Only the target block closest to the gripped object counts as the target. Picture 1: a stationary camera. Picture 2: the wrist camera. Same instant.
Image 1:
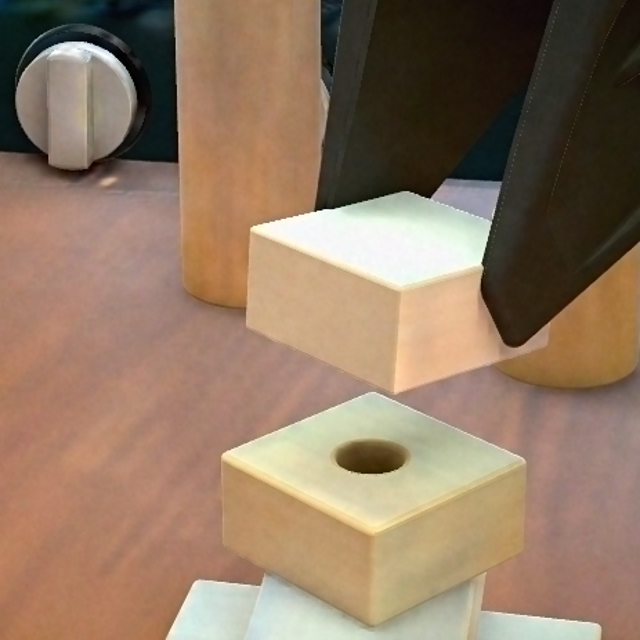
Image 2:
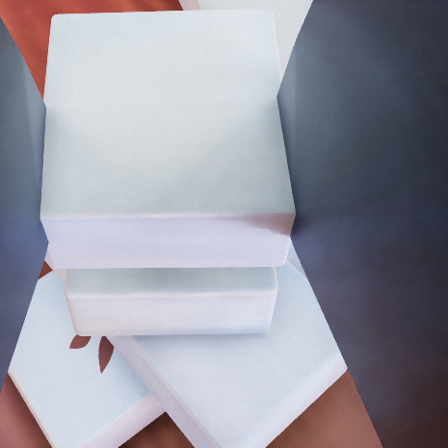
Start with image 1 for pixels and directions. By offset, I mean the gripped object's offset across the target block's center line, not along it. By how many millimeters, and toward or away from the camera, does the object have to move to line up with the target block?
2.7 mm toward the camera.
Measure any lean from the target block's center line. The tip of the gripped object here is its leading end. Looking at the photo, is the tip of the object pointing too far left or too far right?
It's pointing too far left.
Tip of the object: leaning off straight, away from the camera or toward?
Toward
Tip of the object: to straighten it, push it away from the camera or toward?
Away
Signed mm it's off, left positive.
-2.9 mm
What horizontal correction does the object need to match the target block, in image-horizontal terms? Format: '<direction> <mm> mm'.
left 2.9 mm
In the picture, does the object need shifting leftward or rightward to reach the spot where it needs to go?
It needs shifting leftward.
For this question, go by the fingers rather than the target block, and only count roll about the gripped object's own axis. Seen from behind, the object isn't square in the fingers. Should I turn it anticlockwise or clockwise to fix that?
anticlockwise
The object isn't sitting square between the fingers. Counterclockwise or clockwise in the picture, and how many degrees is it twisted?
Clockwise, 2°
